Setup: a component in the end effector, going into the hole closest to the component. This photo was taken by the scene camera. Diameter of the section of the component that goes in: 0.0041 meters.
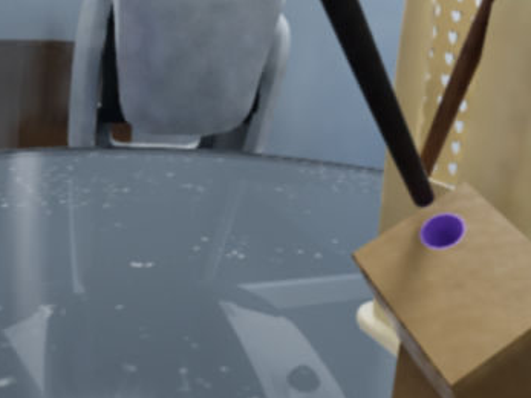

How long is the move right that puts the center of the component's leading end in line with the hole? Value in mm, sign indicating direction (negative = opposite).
+1.1
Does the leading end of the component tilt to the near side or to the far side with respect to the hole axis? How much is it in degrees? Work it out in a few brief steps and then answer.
If it were straight, the component would be seen about 46° from end-on
It's seen about 53° from end-on
Its rear end leans 53 - 46 = 7° to the far side, so its leading end points to the near side
So: 7° to the near side
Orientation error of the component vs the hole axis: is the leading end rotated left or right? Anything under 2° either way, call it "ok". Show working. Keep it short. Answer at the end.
Leading end at (425,202)
30 mm back along its center line: (355,37)
If it were straight, that would be at (372,42)
The difference has a component of 15.4 px left
At about 7.76 px/mm, that's 15.4 / 7.76 = 2.0 mm
Its rear end leans asin(2.0 / 30) = 4° that way, so its leading end points right
So: right
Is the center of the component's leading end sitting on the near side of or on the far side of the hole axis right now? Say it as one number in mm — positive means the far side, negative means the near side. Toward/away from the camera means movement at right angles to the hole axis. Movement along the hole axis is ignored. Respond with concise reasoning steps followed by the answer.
Leading end at (425,202), hole at (442,230)
Gap along the axis ≈ 2.7 mm
Pushed straight in, it lands at (429,213)
Its miss has a component of 20.9 px to the far side
Scale that way ≈ 4.48 px/mm
Offset = 20.9 / 4.48 = 4.7 mm
So: +4.7
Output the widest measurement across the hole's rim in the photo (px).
42
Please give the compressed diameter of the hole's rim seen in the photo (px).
31
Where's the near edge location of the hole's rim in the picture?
(448,245)
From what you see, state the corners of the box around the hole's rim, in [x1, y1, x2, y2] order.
[422, 214, 463, 247]
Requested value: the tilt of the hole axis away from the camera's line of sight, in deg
42
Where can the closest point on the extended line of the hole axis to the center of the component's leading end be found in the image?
(439,219)
